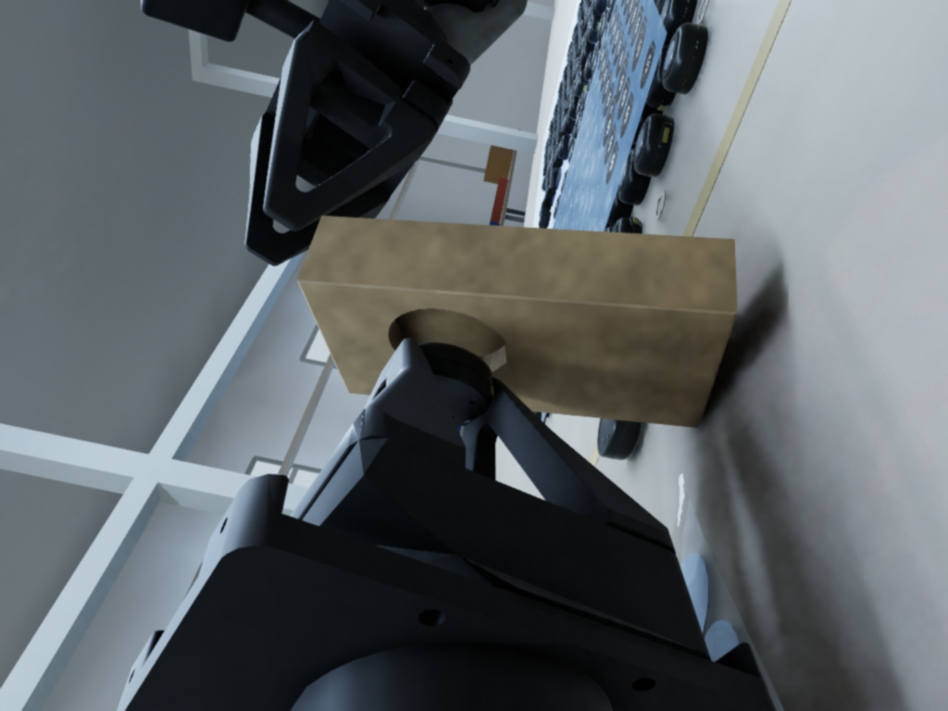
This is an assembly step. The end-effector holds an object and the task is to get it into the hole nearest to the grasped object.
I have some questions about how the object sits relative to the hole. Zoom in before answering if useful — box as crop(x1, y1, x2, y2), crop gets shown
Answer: crop(330, 250, 540, 460)
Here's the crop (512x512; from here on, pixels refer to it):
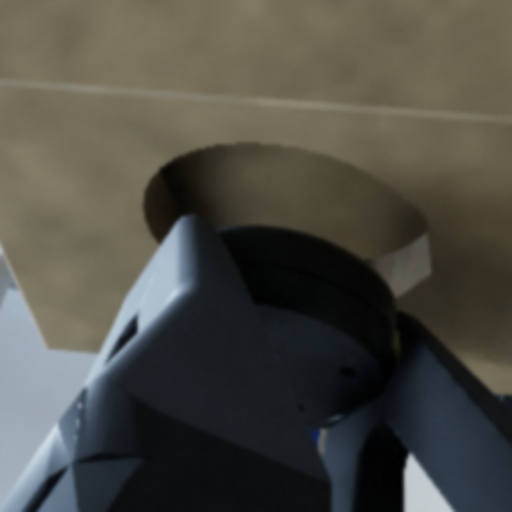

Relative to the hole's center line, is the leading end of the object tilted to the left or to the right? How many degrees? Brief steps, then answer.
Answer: Leading end at [282, 276]
10 mm back along its center line: [266, 349]
If it were straight, that would be at [266, 349]
The difference has a component of 0.7 px to the right
At about 8.75 px/mm, that's 0.7 / 8.75 = 0.1 mm
Its rear end leans asin(0.1 / 10) = 1° that way, so its leading end points to the left
So: 1° left

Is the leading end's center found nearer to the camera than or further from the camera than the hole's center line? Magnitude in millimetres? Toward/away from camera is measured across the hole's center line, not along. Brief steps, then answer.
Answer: Leading end at [282, 276], hole at [288, 233]
Gap along the axis ≈ 6.3 mm
Pushed straight in, it lands at [292, 232]
Its miss has a component of 1.0 px nearer to the camera
Scale that way ≈ 4.58 px/mm
Offset = 1.0 / 4.58 = 0.2 mm
So: 0.2 mm nearer
